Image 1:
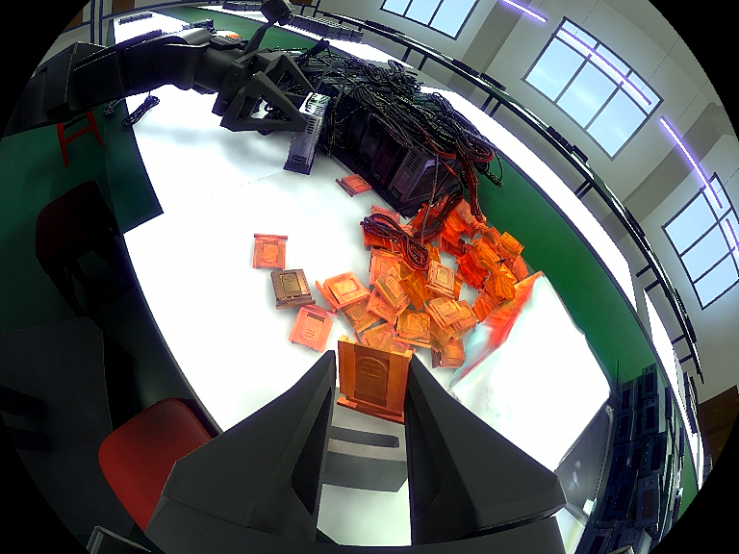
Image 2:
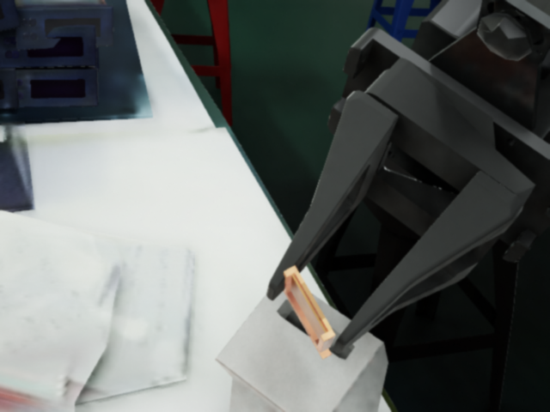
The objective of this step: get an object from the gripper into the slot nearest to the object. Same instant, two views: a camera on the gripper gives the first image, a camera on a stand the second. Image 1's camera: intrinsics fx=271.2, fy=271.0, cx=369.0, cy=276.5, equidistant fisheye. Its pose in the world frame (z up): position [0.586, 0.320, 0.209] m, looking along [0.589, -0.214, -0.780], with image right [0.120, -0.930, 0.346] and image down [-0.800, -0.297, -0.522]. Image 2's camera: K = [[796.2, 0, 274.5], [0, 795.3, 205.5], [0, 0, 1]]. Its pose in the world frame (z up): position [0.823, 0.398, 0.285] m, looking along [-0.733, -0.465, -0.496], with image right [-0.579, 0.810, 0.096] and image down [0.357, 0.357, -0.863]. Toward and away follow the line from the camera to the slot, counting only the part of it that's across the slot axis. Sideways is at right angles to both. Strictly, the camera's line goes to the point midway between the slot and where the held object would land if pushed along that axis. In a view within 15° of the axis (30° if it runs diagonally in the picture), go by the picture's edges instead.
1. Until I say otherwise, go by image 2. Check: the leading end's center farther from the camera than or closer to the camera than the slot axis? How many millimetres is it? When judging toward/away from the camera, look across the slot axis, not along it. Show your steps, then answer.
Image 2: leading end at (306, 320), slot at (315, 328)
Image 1: leading end at (371, 412), slot at (362, 437)
Let g be the gap along the axis, d the offset away from image 2's camera, and s the offset to the right in image 2
s ≈ -2.0 mm
In image 2 it looks 4.2 mm out along the axis: 0.32 g + 0.95 d + 0.01 s = 4.2
In image 1 it looks 12.2 mm out along the axis: 0.65 g - 0.17 d - 0.74 s = 12.2
Solving: g = 16.2 mm, d = -1.0 mm
Answer: Closer, 1.0 mm
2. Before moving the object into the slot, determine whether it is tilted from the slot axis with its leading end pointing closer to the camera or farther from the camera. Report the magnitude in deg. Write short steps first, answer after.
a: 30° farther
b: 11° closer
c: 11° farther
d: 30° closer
Leading end at (306, 320)
30 mm back along its center line: (308, 306)
If it were straight, that would be at (293, 295)
The difference has a component of 15.3 px closer to the camera
At about 2.61 px/mm, that's 15.3 / 2.61 = 5.9 mm
Its back end leans asin(5.9 / 30) = 11° that way, so its leading end points farther from the camera
Answer: c
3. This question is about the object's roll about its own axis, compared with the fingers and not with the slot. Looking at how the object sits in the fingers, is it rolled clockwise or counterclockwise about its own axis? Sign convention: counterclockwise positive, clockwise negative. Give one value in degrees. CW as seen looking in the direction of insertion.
-22
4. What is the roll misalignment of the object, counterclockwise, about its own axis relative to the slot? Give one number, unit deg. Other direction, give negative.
-23
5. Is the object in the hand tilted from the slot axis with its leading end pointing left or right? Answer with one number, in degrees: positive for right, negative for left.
-6
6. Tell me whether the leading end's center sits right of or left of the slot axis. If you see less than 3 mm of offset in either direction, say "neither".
neither
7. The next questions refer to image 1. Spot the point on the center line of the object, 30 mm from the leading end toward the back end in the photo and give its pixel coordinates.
(373, 358)
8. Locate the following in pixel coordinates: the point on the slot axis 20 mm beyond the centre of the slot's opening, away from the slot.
(373, 410)
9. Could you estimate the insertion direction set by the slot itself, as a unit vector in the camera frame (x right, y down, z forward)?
[-0.25, 0.93, 0.29]
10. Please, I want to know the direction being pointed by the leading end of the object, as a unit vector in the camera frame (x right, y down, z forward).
[-0.02, 0.95, 0.30]
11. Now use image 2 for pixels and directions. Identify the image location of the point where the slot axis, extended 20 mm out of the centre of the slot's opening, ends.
(308, 313)
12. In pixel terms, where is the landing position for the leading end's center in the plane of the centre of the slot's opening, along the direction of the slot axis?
(312, 332)
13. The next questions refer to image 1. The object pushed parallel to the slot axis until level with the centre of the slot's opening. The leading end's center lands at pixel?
(362, 434)
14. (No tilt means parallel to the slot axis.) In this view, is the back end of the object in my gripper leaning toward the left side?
Yes
